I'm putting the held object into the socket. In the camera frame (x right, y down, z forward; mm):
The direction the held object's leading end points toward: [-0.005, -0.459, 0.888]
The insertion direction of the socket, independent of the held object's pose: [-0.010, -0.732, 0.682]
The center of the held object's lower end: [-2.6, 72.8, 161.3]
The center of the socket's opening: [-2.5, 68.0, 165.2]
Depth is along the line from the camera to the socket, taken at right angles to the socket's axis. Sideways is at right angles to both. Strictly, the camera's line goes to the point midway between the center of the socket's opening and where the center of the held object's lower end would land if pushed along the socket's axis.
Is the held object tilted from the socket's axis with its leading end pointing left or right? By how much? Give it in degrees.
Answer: 0.5° right
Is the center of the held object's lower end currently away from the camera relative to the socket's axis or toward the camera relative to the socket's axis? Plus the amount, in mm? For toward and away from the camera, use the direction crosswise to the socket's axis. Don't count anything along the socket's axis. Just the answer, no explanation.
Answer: 0.4 mm away
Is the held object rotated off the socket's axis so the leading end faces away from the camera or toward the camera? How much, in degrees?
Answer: 19.7° away
